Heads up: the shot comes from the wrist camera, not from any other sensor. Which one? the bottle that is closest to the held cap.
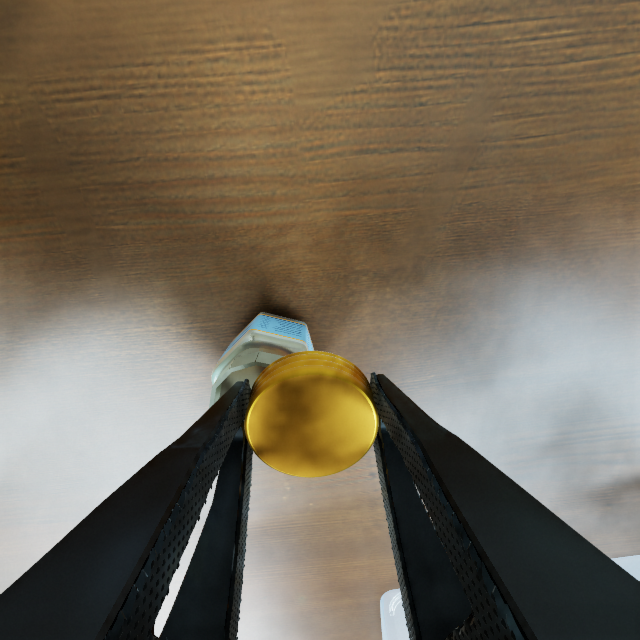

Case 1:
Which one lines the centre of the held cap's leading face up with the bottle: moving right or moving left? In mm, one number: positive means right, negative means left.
-17.3

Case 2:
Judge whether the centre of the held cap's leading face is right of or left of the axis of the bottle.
right

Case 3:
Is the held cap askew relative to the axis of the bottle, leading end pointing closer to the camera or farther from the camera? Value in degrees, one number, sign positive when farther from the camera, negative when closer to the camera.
-2.7

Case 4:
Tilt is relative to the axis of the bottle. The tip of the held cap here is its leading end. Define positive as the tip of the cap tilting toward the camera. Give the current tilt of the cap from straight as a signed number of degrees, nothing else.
2.7

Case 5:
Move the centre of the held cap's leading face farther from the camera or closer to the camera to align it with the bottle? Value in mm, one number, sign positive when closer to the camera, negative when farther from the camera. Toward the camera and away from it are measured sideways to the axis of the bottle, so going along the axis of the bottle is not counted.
-6.2

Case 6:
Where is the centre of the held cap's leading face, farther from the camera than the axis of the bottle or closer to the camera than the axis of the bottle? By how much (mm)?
closer, 6.2 mm

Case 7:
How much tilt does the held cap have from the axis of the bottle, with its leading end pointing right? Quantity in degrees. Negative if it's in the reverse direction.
-0.8
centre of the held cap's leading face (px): (311, 405)
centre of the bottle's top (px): (260, 407)
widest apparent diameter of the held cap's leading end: 124 px
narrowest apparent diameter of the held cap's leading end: 102 px
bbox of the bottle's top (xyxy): [209, 362, 310, 447]
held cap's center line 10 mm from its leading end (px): (312, 426)
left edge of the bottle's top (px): (208, 401)
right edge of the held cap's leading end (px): (371, 411)
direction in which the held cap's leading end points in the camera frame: [-0.04, -0.35, 0.93]
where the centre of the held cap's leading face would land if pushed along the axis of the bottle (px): (311, 397)
